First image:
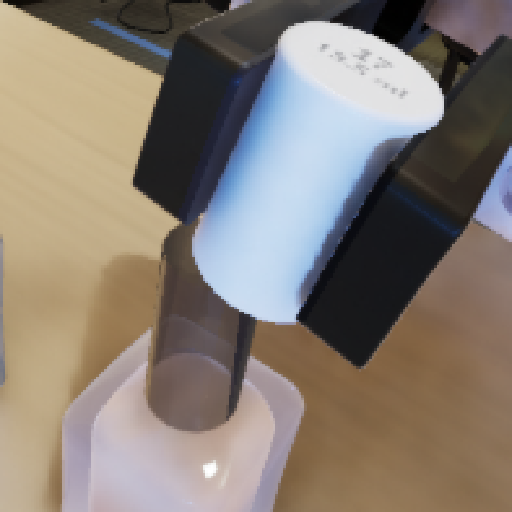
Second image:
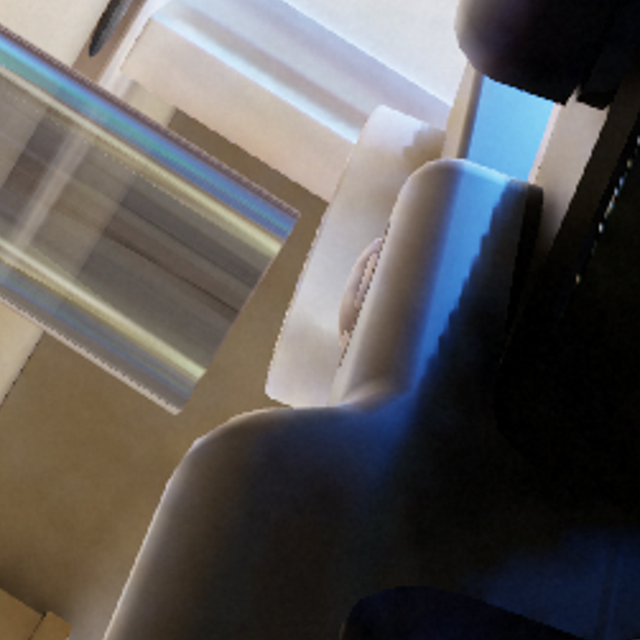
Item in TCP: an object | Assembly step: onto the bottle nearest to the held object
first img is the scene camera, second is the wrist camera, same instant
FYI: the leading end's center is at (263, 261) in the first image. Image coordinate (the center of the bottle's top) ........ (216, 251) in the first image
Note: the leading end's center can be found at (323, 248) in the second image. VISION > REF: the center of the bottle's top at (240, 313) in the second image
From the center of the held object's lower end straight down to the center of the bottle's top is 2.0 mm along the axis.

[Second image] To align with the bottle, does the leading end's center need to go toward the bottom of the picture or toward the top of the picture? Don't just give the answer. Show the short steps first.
Leading end at (323, 248), bottle at (240, 313)
Gap along the axis ≈ 2.0 mm
Pushed straight on, it lands at (292, 229)
Its miss has a component of 99.4 px toward the top of the picture
Scale that way ≈ 18.06 px/mm
Offset = 99.4 / 18.06 = 5.5 mm
=> Down
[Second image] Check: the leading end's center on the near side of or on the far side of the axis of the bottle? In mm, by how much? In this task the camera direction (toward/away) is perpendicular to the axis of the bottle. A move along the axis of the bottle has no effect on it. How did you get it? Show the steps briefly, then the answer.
The second image: leading end at (323, 248), bottle at (240, 313)
The first image: leading end at (263, 261), bottle at (216, 251)
Let g be the gap along the axis, d the offset away from the second image's camera, and s the offset downward in the second image
s ≈ -5.5 mm
In the second image it looks 2.1 mm out along the axis: 1.0 g - 0.01 d = 2.1
In the first image it looks 5.5 mm across the axis (right is positive): -0.79 d - 0.62 s = 5.5
Solving: g = 2.1 mm, d = -2.6 mm
=> Near side, 2.6 mm
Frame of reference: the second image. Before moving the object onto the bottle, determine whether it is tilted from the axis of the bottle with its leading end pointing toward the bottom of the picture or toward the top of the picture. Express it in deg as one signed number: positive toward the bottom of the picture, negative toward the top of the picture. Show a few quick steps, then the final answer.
Leading end at (323, 248)
10 mm back along its center line: (490, 316)
If it were straight, that would be at (475, 344)
The difference has a component of 31.5 px toward the top of the picture
At about 18.25 px/mm, that's 31.5 / 18.25 = 1.7 mm
Its back end leans asin(1.7 / 10) = 10° that way, so its leading end points toward the bottom of the picture
=> 10
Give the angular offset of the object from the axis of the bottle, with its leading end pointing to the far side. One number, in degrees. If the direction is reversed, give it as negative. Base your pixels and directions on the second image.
6
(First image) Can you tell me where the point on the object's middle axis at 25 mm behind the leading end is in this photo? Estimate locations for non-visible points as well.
(353, 87)
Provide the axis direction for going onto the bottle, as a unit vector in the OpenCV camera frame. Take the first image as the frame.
[-0.14, 0.87, 0.48]
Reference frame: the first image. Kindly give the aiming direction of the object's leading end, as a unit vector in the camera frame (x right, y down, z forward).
[-0.31, 0.78, 0.54]
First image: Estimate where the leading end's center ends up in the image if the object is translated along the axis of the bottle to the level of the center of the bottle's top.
(260, 274)
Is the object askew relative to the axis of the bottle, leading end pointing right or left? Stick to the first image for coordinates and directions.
Left
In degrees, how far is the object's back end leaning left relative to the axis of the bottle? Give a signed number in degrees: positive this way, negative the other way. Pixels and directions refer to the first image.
-11
